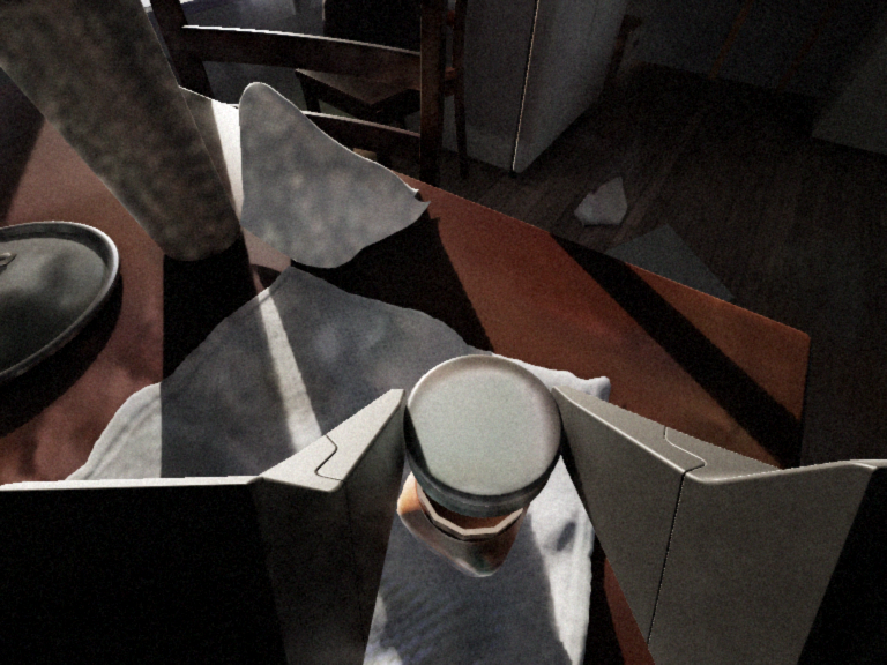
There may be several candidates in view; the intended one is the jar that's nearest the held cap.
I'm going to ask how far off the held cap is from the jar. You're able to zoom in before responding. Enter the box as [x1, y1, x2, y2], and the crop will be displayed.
[340, 330, 610, 600]
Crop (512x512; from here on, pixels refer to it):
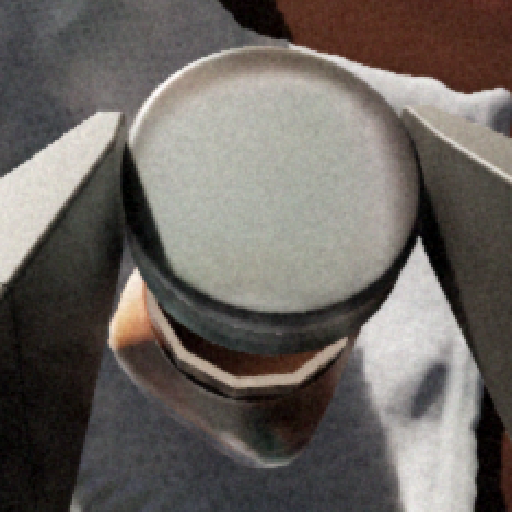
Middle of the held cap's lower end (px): (264, 205)
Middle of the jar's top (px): (252, 265)
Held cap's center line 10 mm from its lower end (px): (270, 174)
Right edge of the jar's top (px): (363, 294)
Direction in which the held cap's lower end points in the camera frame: [-0.01, 0.65, 0.76]
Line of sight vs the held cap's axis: 25 degrees
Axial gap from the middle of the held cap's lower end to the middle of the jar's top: 14.8 mm
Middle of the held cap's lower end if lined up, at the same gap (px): (259, 235)
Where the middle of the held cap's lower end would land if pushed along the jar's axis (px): (258, 238)
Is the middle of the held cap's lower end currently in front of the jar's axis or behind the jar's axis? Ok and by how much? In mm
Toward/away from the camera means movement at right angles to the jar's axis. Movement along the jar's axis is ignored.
4.6 mm behind
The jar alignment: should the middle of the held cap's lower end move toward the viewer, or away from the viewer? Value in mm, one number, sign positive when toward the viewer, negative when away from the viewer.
+4.6
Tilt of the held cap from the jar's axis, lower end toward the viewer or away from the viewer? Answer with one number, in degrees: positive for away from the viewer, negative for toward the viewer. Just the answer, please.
-4
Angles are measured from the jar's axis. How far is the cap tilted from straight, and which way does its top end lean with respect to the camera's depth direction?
4 degrees, top end away from the camera
